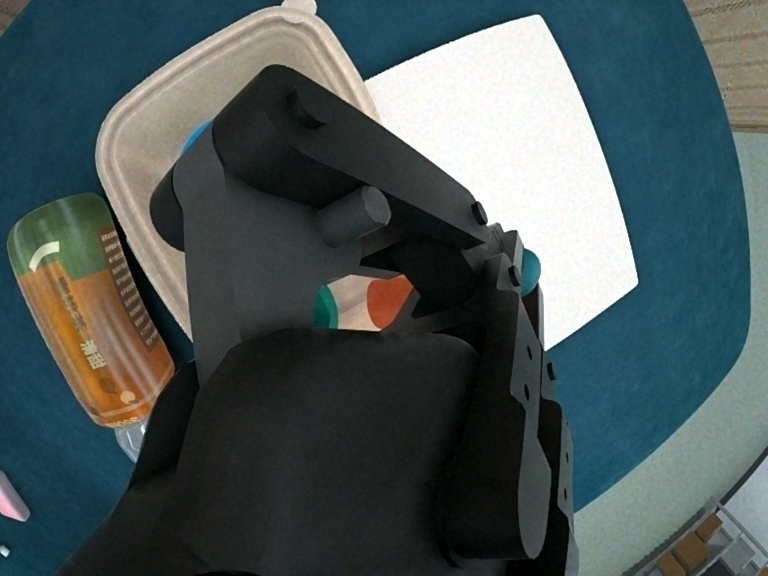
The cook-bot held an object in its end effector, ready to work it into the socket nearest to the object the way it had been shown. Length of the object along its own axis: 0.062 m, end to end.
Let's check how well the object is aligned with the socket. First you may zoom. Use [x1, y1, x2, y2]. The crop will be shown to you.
[220, 60, 610, 450]
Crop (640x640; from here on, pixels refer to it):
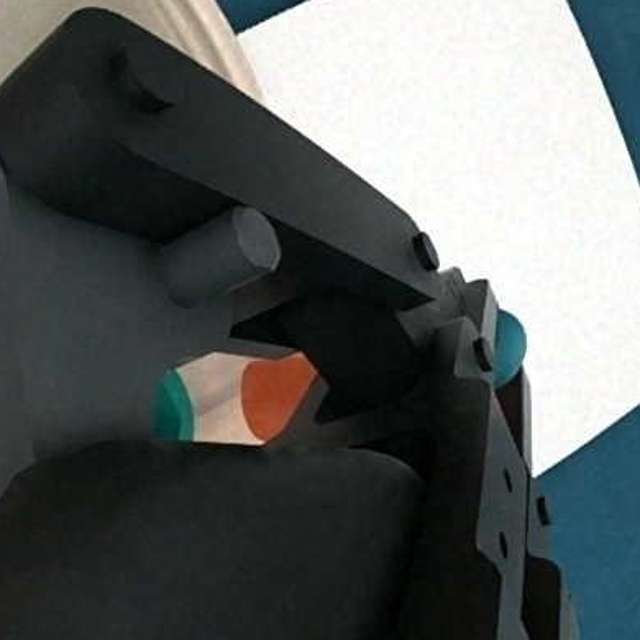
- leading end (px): [259, 401]
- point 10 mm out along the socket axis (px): [186, 408]
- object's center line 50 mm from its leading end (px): [474, 363]
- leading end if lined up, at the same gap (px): [257, 393]
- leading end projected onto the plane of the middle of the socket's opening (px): [156, 421]

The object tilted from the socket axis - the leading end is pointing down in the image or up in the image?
up

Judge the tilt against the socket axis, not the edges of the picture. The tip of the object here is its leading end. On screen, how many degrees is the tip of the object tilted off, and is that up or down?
2°, up
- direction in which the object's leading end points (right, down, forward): [-0.89, 0.17, 0.43]
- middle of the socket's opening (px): [155, 414]
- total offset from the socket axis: 2 mm
